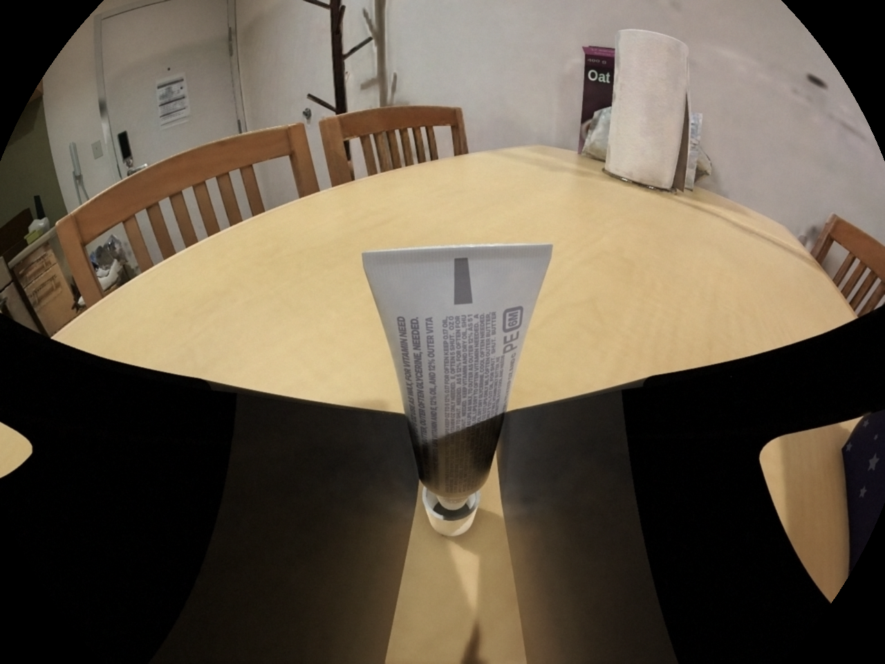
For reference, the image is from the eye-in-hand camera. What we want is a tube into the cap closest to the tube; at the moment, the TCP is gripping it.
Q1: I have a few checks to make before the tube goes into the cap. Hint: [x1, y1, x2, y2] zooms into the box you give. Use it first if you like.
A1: [370, 420, 530, 580]
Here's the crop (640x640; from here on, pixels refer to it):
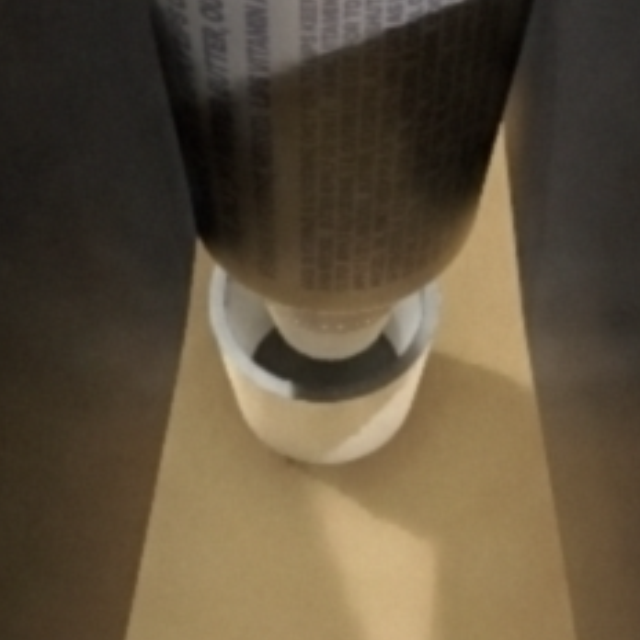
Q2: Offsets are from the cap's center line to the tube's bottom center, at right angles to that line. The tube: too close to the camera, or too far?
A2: Too close
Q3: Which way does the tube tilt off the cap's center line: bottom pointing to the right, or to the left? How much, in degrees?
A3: 1° left
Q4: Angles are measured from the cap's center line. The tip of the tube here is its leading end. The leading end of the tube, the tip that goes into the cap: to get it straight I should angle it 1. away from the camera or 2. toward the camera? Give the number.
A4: 1
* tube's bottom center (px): (329, 316)
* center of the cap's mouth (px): (324, 296)
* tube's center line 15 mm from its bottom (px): (335, 196)
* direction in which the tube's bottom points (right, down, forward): [0.00, 0.83, 0.56]
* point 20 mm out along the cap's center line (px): (326, 155)
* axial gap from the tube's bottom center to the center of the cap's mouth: 1 mm
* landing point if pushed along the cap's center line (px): (329, 323)
